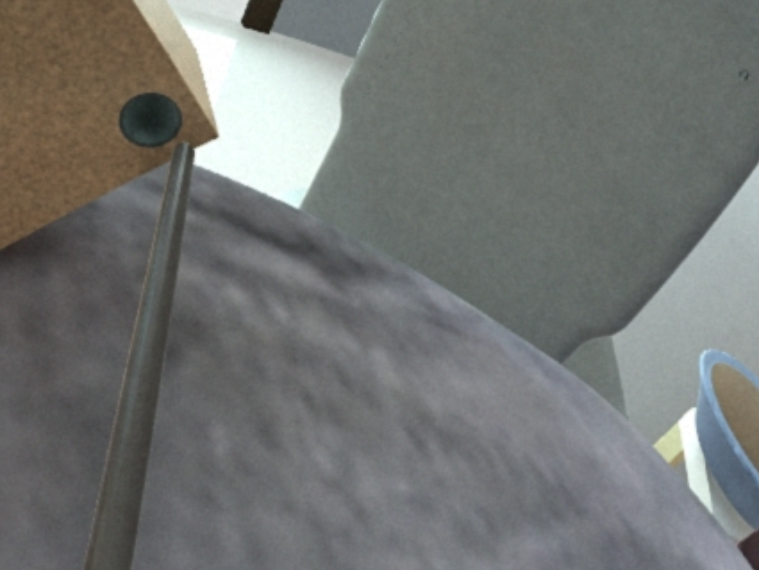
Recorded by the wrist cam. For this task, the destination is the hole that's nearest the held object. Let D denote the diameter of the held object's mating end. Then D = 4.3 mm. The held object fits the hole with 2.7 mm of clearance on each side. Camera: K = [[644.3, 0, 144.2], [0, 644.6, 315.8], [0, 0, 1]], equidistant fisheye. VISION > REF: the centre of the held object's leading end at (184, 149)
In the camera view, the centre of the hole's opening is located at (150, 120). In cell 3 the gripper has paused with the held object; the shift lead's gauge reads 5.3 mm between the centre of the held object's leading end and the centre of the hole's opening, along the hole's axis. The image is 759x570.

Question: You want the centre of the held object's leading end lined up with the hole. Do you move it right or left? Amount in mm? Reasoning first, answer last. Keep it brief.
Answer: Leading end at (184, 149), hole at (150, 120)
Gap along the axis ≈ 5.3 mm
Pushed straight in, it lands at (182, 134)
Its miss has a component of 29.7 px right
Scale that way ≈ 5.47 px/mm
Offset = 29.7 / 5.47 = 5.4 mm
So: 5.4 mm left
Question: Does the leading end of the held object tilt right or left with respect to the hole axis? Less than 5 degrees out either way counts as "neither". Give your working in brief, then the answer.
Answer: Leading end at (184, 149)
50 mm back along its center line: (144, 366)
If it were straight, that would be at (216, 369)
The difference has a component of 70.7 px left
At about 8.32 px/mm, that's 70.7 / 8.32 = 8.5 mm
Its rear end leans asin(8.5 / 50) = 10° that way, so its leading end points right
So: Right
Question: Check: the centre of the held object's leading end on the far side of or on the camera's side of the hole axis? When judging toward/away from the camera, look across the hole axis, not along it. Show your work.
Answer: Leading end at (184, 149), hole at (150, 120)
Gap along the axis ≈ 5.3 mm
Pushed straight in, it lands at (182, 134)
Its miss has a component of 17.6 px away from the camera
Scale that way ≈ 4.7 px/mm
Offset = 17.6 / 4.7 = 3.7 mm
So: Far side
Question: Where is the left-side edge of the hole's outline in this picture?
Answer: (123, 124)
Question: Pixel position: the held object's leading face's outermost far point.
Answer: (185, 159)
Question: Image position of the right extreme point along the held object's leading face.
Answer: (195, 149)
